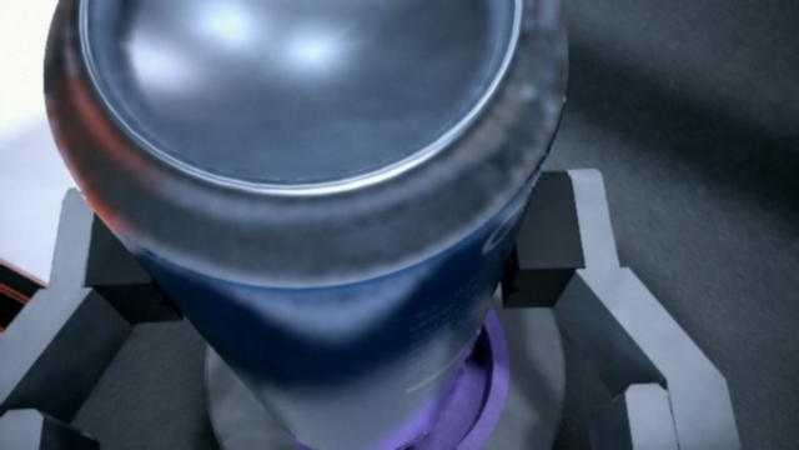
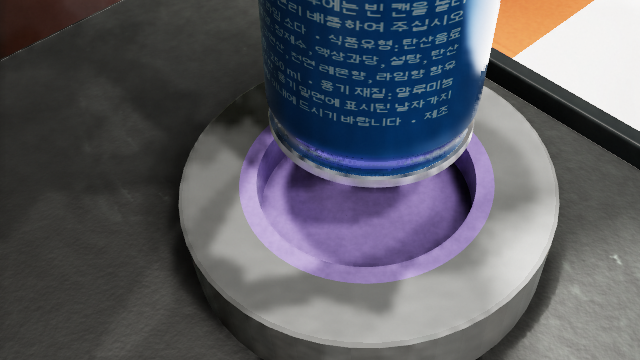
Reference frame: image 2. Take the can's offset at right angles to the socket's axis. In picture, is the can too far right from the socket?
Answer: Yes

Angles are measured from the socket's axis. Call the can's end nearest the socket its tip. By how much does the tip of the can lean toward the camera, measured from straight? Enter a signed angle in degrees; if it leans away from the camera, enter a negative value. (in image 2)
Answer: 4°

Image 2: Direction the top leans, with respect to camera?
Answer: Away from the camera.

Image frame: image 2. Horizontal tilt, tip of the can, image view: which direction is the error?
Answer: Left

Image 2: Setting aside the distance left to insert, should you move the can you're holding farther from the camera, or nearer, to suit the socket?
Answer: Nearer
